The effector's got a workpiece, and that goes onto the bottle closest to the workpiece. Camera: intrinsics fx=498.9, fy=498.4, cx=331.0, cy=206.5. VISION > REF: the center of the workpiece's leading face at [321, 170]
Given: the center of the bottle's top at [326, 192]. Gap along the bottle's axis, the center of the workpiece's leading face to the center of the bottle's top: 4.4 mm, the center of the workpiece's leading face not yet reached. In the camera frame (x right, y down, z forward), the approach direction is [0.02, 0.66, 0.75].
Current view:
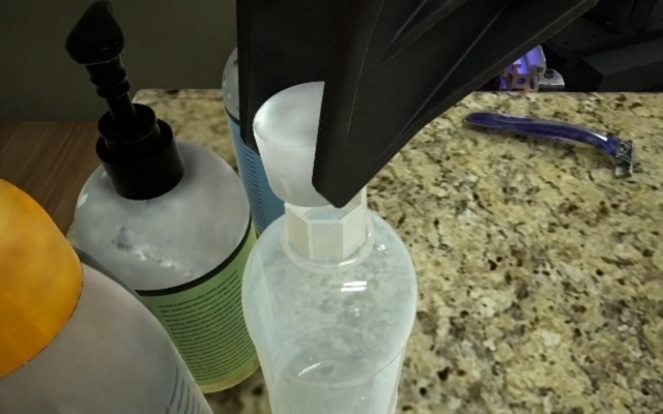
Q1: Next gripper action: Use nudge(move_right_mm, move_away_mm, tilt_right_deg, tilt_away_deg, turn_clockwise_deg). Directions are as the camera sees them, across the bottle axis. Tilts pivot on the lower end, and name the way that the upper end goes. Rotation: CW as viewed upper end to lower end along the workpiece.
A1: nudge(1.0, -4.3, 8, -4, 0)
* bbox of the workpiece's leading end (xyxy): [269, 137, 374, 207]
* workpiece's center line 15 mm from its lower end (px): [310, 124]
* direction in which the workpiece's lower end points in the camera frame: [0.16, 0.71, 0.69]
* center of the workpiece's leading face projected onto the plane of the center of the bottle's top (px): [321, 181]
